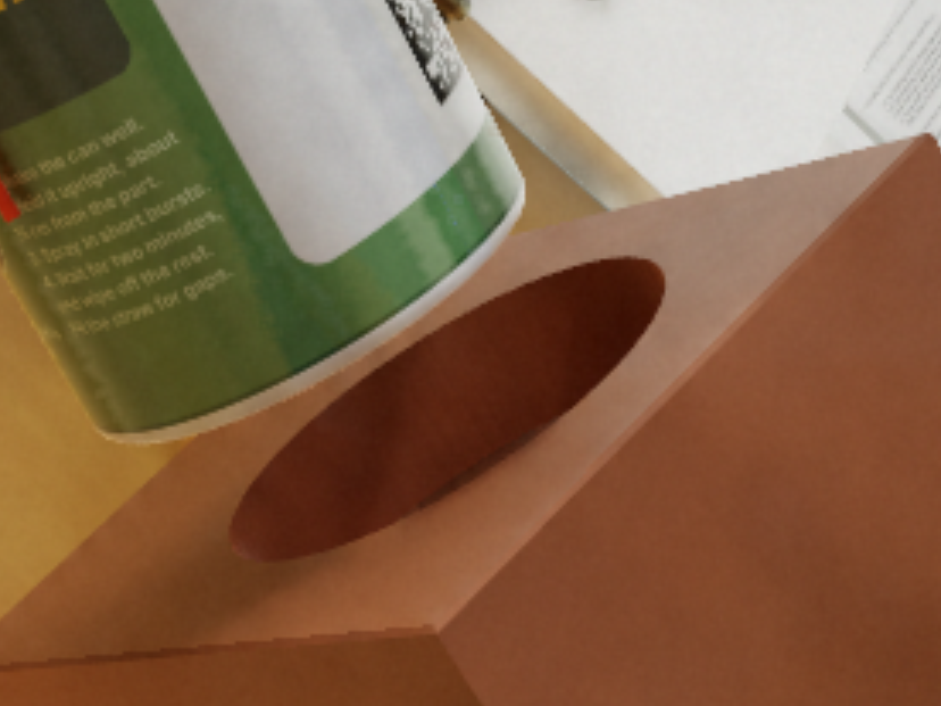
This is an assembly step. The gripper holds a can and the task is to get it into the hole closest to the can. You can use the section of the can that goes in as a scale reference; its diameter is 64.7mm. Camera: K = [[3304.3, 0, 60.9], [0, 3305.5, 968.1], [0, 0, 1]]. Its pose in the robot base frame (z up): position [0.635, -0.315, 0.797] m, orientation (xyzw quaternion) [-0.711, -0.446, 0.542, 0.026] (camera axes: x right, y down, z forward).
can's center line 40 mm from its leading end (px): [164, 48]
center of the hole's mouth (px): [441, 407]

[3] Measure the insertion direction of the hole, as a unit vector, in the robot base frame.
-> [0.18, -0.25, -0.95]

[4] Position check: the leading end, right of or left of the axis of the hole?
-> left

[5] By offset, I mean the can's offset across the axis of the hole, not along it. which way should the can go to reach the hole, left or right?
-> right
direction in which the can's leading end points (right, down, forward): [0.50, 0.77, 0.39]
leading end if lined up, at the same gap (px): [361, 278]
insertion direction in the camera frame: [0.55, 0.75, 0.36]
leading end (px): [311, 314]

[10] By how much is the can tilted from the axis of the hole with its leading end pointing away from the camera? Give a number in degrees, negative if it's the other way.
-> 1.0

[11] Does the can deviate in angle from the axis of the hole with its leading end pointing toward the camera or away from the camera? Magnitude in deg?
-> away, 1.0°

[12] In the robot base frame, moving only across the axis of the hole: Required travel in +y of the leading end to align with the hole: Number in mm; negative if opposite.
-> 7.3

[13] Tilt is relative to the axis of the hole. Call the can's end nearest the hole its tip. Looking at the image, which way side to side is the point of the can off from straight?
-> Left
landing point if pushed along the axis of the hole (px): [392, 442]

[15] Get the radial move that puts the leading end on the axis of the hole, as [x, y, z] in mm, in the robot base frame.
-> [-2.5, 7.3, -2.4]
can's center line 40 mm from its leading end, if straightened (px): [148, 57]
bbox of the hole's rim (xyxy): [229, 257, 665, 561]

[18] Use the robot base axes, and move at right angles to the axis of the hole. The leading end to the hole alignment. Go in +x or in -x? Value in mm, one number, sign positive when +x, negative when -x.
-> -2.5
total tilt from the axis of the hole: 3.5°
